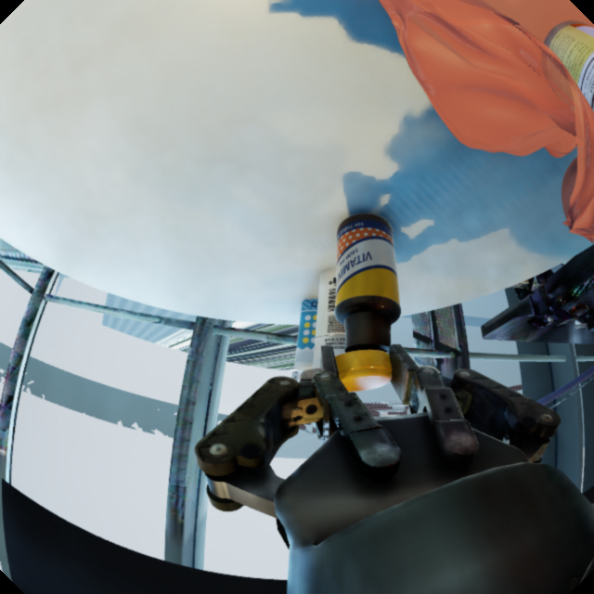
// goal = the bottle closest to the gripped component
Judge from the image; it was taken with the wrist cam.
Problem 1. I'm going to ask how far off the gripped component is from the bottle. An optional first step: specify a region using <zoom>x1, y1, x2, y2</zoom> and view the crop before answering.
<zoom>270, 290, 410, 430</zoom>
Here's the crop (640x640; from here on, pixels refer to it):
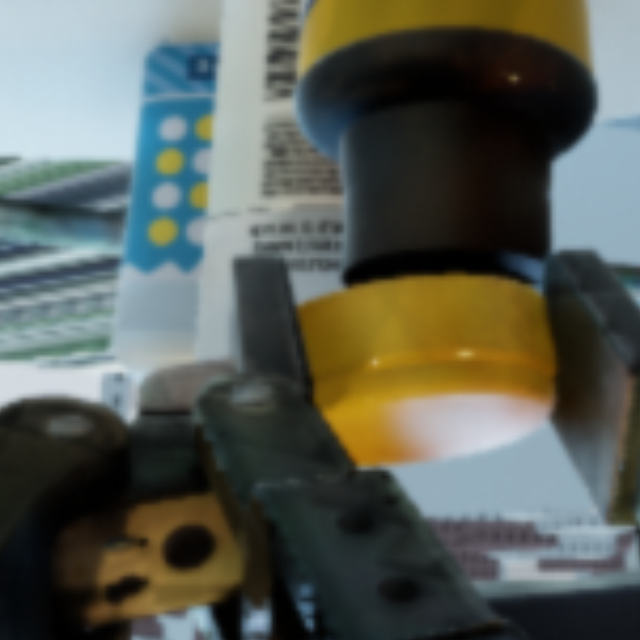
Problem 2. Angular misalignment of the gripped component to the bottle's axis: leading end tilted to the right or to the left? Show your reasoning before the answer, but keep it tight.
Leading end at [405, 328]
10 mm back along its center line: [413, 397]
If it were straight, that would be at [403, 399]
The difference has a component of 9.7 px to the right
At about 7.29 px/mm, that's 9.7 / 7.29 = 1.3 mm
Its back end leans asin(1.3 / 10) = 7° that way, so its leading end points to the left
Final answer: Left
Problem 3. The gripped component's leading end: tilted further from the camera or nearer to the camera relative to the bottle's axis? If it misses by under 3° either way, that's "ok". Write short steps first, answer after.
If it were straight, the gripped component would be seen about 76° from end-on
It's seen about 71° from end-on
Its back end leans 76 - 71 = 5° nearer to the camera, so its leading end points further from the camera
Final answer: Further
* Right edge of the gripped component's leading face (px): [546, 311]
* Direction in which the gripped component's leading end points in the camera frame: [-0.01, -0.84, 0.54]
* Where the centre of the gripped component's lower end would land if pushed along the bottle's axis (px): [407, 263]
